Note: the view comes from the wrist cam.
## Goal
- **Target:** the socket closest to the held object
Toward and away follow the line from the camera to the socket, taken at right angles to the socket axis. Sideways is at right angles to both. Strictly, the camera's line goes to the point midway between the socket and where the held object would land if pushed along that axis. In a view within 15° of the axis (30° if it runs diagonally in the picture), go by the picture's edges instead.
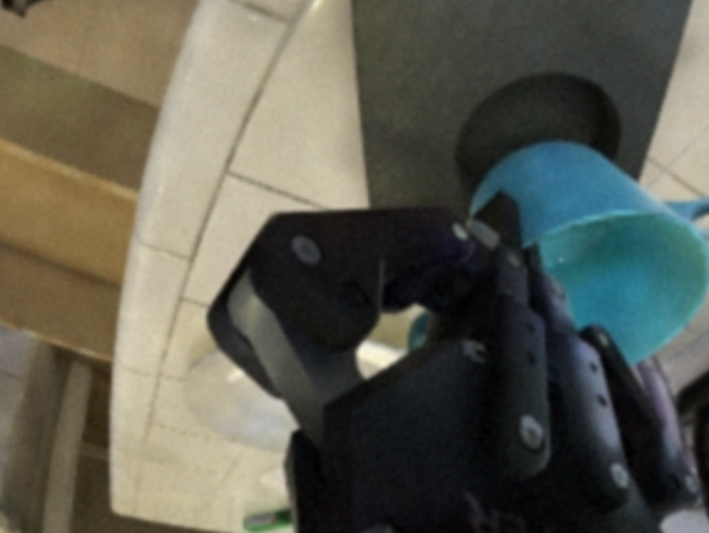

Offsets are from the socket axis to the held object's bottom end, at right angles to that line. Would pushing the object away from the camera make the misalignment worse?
Yes
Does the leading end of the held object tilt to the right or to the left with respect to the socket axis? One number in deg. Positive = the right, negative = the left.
0
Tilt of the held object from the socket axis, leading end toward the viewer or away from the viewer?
Away
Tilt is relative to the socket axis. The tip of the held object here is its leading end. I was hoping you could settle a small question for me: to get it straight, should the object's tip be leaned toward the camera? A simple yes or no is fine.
Yes
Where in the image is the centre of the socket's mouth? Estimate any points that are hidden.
x=540, y=150
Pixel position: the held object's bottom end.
x=544, y=203
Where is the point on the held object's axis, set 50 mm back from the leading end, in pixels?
x=578, y=286
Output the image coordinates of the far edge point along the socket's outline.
x=564, y=205
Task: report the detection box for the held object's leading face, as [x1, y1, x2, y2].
[471, 140, 614, 256]
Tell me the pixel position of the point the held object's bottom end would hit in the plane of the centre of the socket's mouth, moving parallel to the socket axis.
x=536, y=182
